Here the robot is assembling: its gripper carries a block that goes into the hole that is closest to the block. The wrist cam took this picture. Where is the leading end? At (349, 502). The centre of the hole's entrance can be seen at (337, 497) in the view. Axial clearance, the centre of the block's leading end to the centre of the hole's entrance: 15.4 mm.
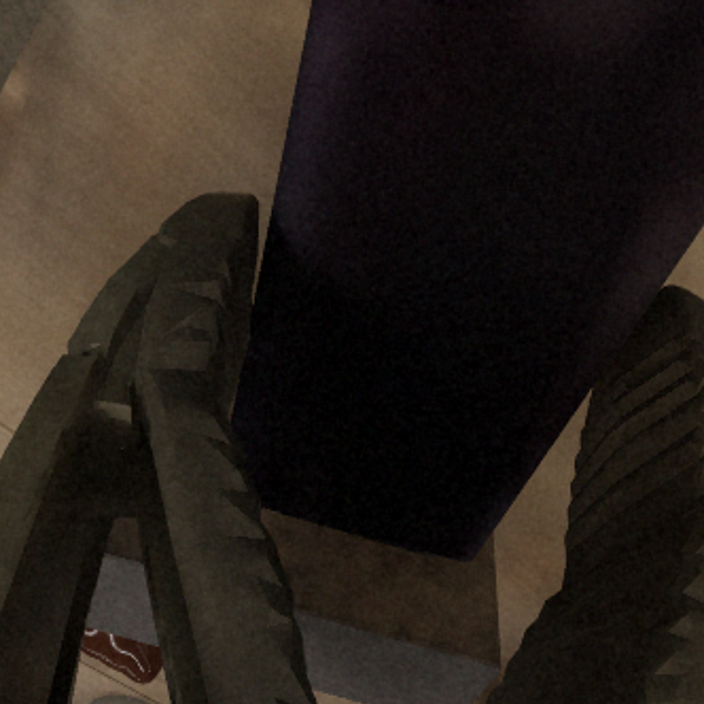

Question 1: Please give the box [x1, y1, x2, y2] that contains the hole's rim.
[215, 438, 447, 561]

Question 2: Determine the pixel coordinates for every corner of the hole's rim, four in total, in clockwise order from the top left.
(237, 438), (447, 500), (446, 561), (215, 494)

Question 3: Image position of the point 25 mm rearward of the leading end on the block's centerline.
(379, 432)

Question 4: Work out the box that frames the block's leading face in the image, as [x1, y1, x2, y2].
[217, 441, 469, 568]

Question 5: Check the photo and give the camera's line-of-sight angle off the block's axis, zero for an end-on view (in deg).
42

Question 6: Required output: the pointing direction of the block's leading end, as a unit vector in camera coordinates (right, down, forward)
[-0.24, 0.71, 0.66]

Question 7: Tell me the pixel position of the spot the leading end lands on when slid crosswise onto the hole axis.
(352, 460)

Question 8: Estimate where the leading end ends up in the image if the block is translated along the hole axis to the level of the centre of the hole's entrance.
(333, 539)

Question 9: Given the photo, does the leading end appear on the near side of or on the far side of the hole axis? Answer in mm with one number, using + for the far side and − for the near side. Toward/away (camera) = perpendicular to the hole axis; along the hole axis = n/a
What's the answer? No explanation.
-14

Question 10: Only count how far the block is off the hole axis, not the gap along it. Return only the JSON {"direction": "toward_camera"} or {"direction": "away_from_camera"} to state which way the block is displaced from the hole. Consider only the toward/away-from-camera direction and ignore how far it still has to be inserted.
{"direction": "toward_camera"}

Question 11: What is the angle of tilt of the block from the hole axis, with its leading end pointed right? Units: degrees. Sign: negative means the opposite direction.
0

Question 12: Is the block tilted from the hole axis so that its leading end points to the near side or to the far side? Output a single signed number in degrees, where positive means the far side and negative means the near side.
1

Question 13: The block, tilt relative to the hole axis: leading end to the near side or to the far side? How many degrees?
1° to the far side

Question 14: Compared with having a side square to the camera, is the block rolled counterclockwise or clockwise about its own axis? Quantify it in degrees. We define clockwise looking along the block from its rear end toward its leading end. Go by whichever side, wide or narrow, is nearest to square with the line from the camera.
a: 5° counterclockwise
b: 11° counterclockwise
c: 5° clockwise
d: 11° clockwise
b
